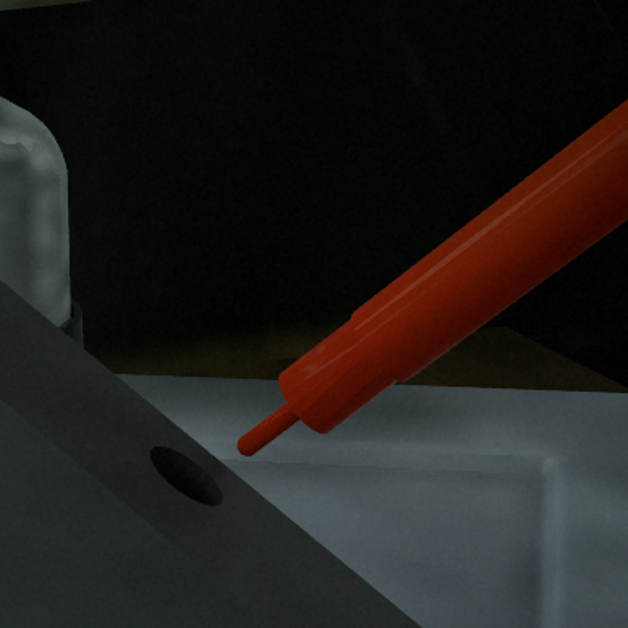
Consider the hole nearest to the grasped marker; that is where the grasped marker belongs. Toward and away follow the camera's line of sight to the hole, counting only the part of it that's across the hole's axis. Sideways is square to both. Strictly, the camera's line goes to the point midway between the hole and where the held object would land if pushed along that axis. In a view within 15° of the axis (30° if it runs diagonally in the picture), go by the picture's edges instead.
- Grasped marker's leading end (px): (239, 451)
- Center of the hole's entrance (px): (186, 476)
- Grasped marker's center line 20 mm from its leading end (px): (379, 346)
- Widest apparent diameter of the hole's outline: 88 px
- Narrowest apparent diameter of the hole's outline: 33 px
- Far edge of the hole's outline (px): (196, 463)
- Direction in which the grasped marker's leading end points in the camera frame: [-0.67, 0.57, 0.49]
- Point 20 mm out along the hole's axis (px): (297, 331)
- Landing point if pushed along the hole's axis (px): (228, 466)
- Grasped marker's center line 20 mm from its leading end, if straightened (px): (349, 311)

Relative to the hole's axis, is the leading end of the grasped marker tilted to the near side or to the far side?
Far side

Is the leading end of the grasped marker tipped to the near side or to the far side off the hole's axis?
Far side

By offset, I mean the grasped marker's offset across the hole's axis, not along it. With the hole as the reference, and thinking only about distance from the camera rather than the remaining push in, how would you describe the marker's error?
Further from the camera than the target

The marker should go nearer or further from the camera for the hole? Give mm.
Nearer, 9.6 mm.

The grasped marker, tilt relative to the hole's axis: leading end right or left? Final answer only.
Left

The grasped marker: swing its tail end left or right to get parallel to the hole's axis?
Left
